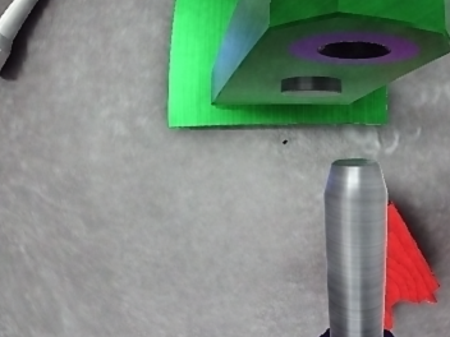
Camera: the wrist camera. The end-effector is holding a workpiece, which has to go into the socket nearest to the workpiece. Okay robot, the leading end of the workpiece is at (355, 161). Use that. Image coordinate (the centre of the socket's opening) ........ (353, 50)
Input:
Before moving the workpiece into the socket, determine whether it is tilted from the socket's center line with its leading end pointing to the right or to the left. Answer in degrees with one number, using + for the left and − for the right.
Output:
0

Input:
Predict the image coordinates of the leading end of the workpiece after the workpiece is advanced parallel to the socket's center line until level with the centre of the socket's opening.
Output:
(354, 42)

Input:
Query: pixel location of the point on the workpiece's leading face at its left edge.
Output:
(328, 161)

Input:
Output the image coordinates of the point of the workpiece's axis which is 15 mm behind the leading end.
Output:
(356, 271)

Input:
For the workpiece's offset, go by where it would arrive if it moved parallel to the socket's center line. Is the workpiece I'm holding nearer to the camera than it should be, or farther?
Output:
It's nearer than it should be.

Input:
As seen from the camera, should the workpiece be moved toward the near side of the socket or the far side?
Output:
far
